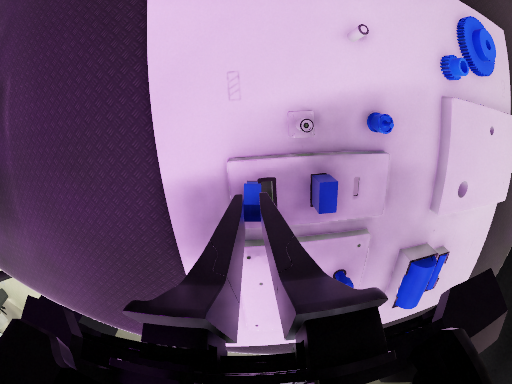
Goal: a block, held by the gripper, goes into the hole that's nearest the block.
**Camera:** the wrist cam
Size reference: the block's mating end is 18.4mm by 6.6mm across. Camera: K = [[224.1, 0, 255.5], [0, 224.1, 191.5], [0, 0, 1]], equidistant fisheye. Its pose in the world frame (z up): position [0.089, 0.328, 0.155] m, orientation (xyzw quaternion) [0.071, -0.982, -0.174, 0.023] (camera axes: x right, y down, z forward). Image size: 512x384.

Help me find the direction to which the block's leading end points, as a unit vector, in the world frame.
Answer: [0.00, 0.00, -1.00]
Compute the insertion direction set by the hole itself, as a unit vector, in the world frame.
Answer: [0.00, 0.00, -1.00]
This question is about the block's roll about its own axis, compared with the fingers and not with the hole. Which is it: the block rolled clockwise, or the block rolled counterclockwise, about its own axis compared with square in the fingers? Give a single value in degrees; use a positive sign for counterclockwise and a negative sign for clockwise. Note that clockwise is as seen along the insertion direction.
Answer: -5
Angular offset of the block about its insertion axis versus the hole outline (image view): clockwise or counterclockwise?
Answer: clockwise
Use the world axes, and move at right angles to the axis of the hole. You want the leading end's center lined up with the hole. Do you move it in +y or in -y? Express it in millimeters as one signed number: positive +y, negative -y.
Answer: 3.0
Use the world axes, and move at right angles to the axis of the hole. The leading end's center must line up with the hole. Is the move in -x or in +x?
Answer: -x
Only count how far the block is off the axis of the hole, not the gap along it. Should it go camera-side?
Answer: No.
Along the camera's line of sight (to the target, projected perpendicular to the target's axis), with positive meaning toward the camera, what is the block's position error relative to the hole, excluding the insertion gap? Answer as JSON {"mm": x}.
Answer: {"mm": 5.7}
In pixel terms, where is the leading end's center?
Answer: (252, 194)
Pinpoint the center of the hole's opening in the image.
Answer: (267, 195)
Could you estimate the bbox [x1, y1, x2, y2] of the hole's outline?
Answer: [261, 180, 273, 208]
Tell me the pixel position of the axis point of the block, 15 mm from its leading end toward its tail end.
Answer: (252, 204)
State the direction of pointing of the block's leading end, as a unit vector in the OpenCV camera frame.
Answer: [-0.02, -0.35, 0.94]
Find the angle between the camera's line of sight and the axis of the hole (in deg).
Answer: 21
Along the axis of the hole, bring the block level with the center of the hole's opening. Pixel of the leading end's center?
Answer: (252, 188)
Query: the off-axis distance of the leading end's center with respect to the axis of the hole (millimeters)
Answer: 11.3
